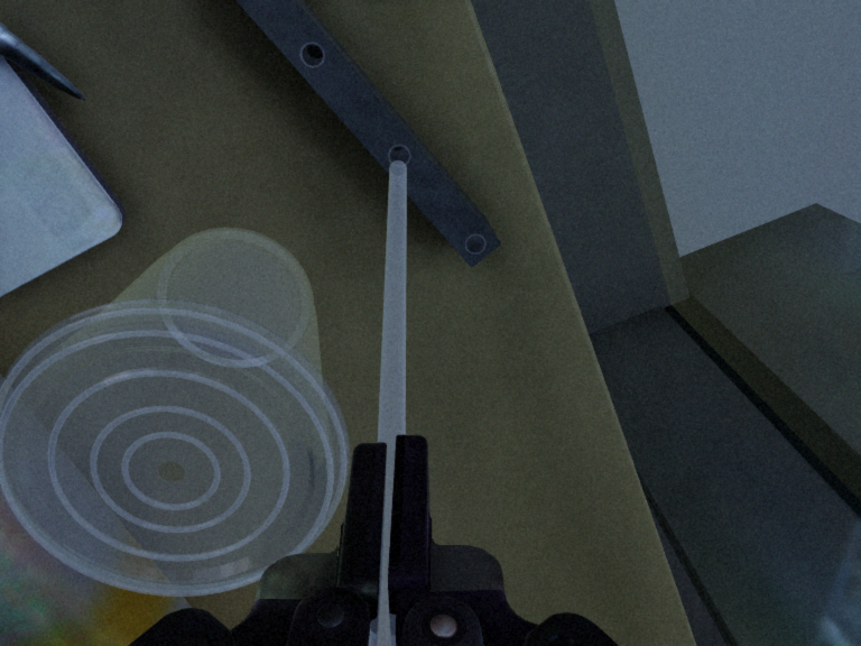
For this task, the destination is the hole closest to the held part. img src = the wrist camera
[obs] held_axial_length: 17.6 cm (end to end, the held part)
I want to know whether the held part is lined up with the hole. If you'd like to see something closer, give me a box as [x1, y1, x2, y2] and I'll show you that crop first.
[340, 110, 460, 230]
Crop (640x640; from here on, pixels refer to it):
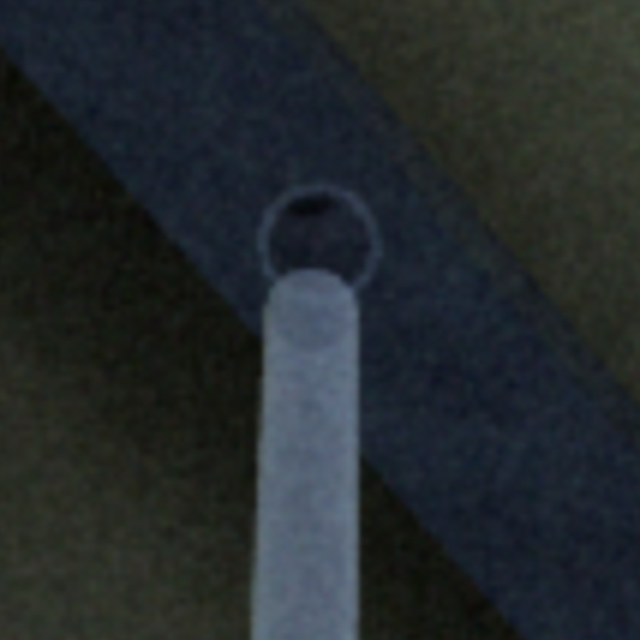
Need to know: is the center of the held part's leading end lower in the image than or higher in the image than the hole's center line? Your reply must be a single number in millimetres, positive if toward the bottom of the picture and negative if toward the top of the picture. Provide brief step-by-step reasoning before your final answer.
Leading end at (311, 310), hole at (319, 245)
Gap along the axis ≈ 2.3 mm
Pushed straight in, it lands at (310, 302)
Its miss has a component of 56.8 px toward the bottom of the picture
Scale that way ≈ 15.33 px/mm
Offset = 56.8 / 15.33 = 3.7 mm
=> 3.7
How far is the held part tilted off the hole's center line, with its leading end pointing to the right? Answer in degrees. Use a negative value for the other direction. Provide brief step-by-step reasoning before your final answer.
Leading end at (311, 310)
30 mm back along its center line: (305, 551)
If it were straight, that would be at (338, 432)
The difference has a component of 33.7 px to the left
At about 17.13 px/mm, that's 33.7 / 17.13 = 2.0 mm
Its tail end leans asin(2.0 / 30) = 4° that way, so its leading end points to the right
=> 4
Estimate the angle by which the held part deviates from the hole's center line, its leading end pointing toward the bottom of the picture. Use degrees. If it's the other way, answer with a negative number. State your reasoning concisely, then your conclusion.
Leading end at (311, 310)
30 mm back along its center line: (305, 551)
If it were straight, that would be at (338, 432)
The difference has a component of 123.1 px toward the bottom of the picture
At about 16.71 px/mm, that's 123.1 / 16.71 = 7.4 mm
Its tail end leans asin(7.4 / 30) = 14° that way, so its leading end points toward the top of the picture
=> -14
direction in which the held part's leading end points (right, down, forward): [-0.02, -0.64, 0.77]
